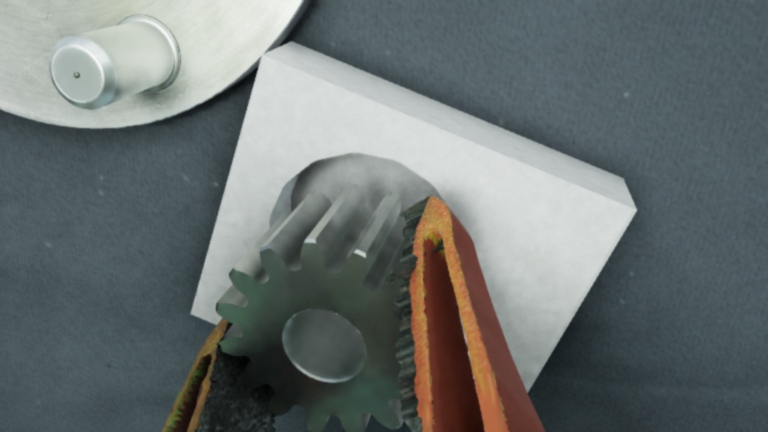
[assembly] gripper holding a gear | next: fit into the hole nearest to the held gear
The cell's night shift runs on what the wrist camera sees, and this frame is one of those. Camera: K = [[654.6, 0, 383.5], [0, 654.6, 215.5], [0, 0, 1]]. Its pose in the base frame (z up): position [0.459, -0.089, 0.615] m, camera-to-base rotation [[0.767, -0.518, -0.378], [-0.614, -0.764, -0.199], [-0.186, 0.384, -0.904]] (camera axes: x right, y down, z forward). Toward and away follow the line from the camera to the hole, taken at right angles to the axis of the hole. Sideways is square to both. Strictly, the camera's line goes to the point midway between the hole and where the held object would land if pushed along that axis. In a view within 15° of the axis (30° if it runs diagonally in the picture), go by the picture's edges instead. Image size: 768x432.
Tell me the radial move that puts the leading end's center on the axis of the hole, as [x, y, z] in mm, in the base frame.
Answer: [0.9, 3.6, 0.0]

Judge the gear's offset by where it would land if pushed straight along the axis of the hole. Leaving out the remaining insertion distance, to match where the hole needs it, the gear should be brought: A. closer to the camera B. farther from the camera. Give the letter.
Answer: A

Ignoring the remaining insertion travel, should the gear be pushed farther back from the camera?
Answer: No.

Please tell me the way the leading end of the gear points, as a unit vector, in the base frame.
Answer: [0.07, -0.01, -1.00]

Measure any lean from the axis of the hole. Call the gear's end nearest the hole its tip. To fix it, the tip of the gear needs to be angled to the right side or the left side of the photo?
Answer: It needs to be angled to the left side.

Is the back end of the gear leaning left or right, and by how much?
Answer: Left, 2.2°

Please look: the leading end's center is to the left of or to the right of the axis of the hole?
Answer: Right

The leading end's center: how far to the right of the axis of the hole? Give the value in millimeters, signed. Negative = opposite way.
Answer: 3

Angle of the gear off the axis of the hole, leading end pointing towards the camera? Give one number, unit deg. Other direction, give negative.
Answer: 3.3

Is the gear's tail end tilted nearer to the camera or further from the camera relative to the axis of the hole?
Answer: Further

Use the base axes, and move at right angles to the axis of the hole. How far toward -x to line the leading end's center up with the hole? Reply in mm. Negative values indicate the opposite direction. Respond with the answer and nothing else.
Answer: -1

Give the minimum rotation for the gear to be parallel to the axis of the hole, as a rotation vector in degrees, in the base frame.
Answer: [0, 4, 0]
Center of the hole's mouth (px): (362, 247)
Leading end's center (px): (362, 276)
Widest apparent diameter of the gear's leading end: 199 px
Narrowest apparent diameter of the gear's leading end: 165 px
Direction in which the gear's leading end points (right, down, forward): [0.24, -0.41, 0.88]
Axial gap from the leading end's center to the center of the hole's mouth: 7 mm
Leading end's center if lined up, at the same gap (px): (355, 261)
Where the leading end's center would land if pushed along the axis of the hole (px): (369, 261)
